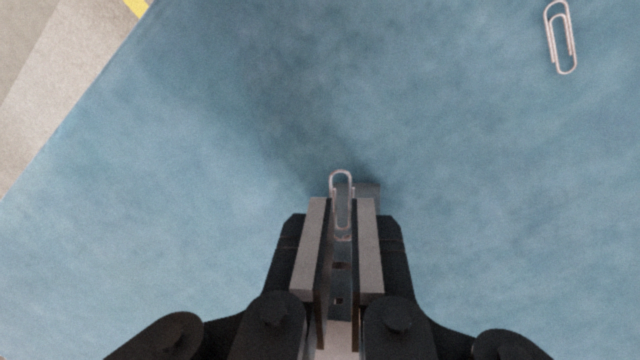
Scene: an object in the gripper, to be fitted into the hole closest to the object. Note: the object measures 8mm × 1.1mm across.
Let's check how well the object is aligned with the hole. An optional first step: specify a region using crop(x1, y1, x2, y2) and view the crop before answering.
crop(320, 160, 490, 330)
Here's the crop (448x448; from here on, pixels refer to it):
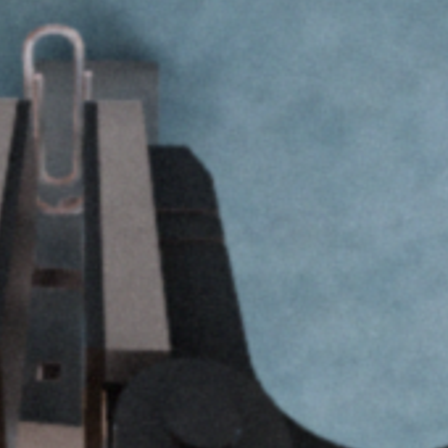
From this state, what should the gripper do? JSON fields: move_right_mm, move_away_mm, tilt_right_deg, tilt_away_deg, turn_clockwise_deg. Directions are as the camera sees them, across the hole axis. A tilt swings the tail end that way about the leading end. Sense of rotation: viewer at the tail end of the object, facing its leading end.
{"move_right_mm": -0.1, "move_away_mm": -0.7, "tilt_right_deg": -1, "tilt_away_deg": 2, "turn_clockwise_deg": 10}
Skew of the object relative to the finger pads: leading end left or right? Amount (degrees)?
right, 0.3 degrees
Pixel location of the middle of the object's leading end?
[60, 214]
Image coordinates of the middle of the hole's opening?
[62, 278]
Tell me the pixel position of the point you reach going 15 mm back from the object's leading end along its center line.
[58, 120]
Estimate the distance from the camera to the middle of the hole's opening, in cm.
11.7 cm
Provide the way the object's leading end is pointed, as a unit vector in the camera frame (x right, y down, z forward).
[0.05, 0.86, 0.51]
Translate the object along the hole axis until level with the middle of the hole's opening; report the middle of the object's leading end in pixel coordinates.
[62, 275]
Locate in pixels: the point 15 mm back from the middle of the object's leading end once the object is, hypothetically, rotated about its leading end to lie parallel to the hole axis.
[56, 118]
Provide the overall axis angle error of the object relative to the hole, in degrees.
2.0 degrees
